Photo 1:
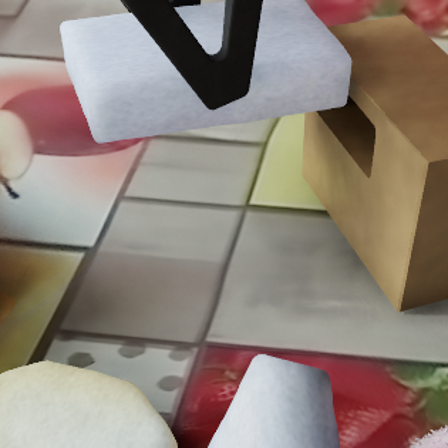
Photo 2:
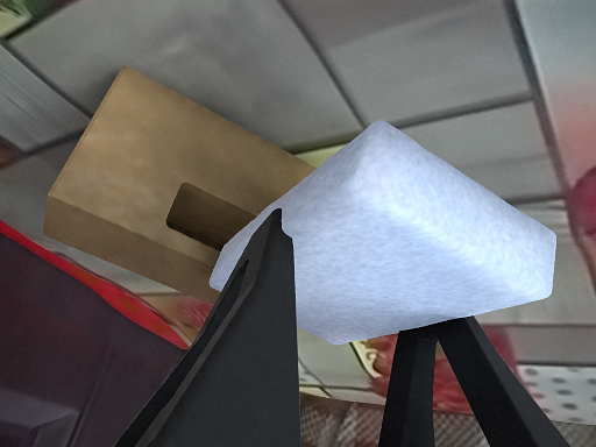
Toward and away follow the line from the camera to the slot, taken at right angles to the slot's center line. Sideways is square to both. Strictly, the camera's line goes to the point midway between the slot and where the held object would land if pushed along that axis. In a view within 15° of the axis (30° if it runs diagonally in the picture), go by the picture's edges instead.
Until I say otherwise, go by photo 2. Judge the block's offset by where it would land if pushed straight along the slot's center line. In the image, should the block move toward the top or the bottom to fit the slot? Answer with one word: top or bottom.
top
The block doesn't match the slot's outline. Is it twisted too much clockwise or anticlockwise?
clockwise
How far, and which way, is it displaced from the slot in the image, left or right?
14 mm right
